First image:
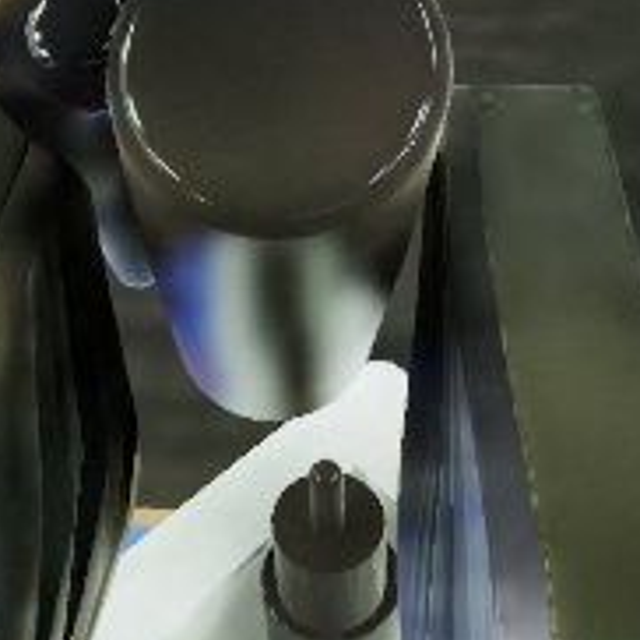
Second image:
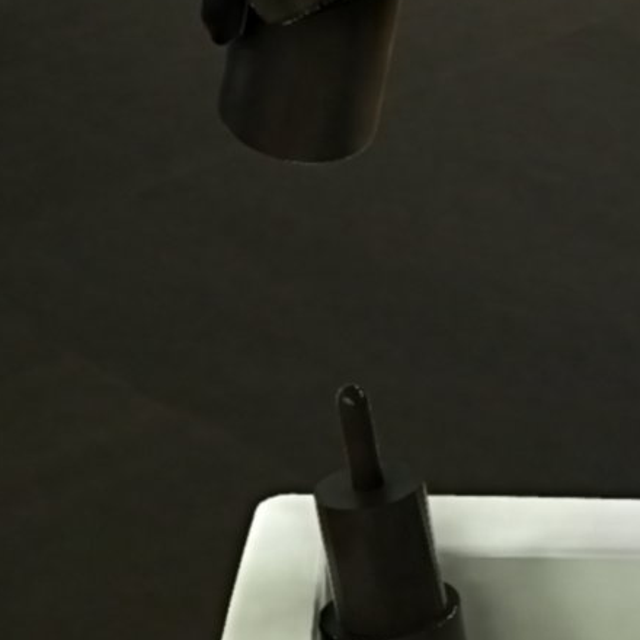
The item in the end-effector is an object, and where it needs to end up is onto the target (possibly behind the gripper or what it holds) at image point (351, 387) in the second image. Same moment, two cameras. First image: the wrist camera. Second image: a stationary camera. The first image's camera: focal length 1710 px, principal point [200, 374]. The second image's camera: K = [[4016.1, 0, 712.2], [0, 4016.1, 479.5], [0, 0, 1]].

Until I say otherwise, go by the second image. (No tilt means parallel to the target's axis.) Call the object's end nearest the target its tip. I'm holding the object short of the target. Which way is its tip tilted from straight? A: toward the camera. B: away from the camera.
B
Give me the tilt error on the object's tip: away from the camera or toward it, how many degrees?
Away from the camera, 9.5°
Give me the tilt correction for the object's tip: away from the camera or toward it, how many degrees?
Toward the camera, 9.5°
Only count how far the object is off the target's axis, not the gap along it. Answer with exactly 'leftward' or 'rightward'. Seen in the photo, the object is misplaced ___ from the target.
leftward
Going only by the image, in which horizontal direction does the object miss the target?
Leftward
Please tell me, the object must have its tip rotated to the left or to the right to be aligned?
To the right.
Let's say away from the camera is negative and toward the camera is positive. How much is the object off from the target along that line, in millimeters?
+1.3 mm
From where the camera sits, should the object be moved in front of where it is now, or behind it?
behind
